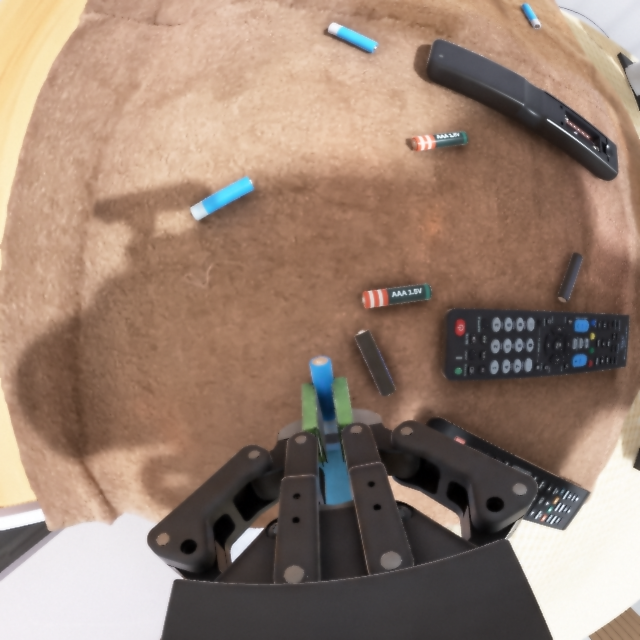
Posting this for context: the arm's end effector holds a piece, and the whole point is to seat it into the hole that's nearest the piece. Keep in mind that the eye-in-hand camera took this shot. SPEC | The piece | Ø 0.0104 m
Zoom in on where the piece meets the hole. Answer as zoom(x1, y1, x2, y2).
zoom(260, 360, 380, 480)
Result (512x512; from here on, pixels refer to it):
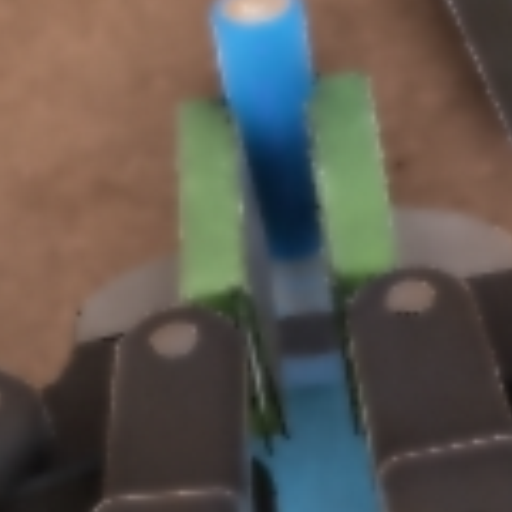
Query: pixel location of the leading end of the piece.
(301, 285)
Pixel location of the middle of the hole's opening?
(309, 333)
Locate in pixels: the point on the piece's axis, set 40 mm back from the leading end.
(259, 29)
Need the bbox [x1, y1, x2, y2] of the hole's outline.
[254, 312, 363, 356]
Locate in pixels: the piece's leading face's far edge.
(298, 259)
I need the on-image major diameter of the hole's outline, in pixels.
109 px
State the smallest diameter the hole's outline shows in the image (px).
43 px
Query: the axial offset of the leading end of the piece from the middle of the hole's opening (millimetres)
6.0 mm
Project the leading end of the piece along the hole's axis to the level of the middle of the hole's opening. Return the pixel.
(305, 326)
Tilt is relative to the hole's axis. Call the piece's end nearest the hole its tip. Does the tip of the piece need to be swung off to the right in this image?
No.
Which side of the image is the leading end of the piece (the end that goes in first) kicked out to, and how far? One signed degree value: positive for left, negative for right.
-2°
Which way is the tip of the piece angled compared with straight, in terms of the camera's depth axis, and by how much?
Away from the camera, 21°
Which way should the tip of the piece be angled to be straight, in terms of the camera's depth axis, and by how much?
Toward the camera, 21°
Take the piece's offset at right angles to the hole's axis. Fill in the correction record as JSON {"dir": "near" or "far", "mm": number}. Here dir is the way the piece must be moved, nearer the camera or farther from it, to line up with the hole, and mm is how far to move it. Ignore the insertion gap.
{"dir": "near", "mm": 2.4}
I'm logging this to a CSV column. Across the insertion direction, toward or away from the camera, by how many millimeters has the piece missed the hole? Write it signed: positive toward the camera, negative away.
-2.4
